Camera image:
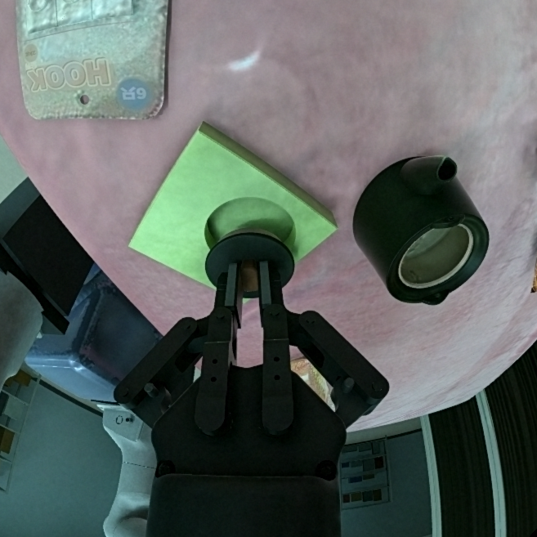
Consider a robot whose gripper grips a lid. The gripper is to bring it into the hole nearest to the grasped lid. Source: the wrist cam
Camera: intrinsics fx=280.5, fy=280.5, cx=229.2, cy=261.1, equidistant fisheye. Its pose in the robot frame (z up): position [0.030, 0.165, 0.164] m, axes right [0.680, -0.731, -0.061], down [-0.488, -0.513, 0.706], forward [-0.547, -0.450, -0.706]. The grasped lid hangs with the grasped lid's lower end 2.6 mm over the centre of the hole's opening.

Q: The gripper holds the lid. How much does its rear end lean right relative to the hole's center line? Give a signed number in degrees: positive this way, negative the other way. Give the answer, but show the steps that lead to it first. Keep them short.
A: Leading end at (249, 256)
20 mm back along its center line: (249, 277)
If it were straight, that would be at (249, 277)
The difference has a component of 0.6 px right
At about 1.53 px/mm, that's 0.6 / 1.53 = 0.4 mm
Its rear end leans asin(0.4 / 20) = 1° that way, so its leading end points left
Final answer: 1

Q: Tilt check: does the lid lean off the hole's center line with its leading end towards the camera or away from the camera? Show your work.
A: Leading end at (249, 256)
20 mm back along its center line: (249, 277)
If it were straight, that would be at (249, 277)
The difference has a component of 0.6 px towards the camera
At about 1.02 px/mm, that's 0.6 / 1.02 = 0.6 mm
Its rear end leans asin(0.6 / 20) = 2° that way, so its leading end points away from the camera
Final answer: Away

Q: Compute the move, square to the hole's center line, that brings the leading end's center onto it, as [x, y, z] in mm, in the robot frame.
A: [11.6, 11.5, 0.0]

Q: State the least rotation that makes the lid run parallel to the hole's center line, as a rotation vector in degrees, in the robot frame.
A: [0, -2, 0]

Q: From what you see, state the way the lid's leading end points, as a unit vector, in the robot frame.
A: [-0.03, -0.01, -1.00]

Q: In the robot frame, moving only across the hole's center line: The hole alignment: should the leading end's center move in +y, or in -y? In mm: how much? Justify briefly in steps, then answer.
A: Move right ≈ 0.1 mm, along [0.71, -0.70, 0.00]
Move away from the camera ≈ -16.4 mm, along [-0.70, -0.71, 0.00]
y: 0.1 × -0.7 + -16.4 × -0.71 = 11.6 mm
Final answer: +y, 11.6 mm

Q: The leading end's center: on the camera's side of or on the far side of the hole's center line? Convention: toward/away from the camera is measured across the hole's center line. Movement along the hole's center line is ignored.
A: Far side

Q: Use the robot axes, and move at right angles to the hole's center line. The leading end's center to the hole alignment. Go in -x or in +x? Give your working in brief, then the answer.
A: Move right ≈ 0.1 mm, along [0.71, -0.70, 0.00]
Move away from the camera ≈ -16.4 mm, along [-0.70, -0.71, 0.00]
x: 0.1 × 0.71 + -16.4 × -0.7 = 11.6 mm
Final answer: +x
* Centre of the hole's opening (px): (250, 236)
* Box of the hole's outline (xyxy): [204, 197, 296, 267]
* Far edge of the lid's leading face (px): (249, 281)
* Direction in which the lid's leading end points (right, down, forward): [0.04, -0.68, 0.73]
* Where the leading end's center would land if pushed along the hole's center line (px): (249, 253)
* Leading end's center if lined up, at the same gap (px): (250, 238)
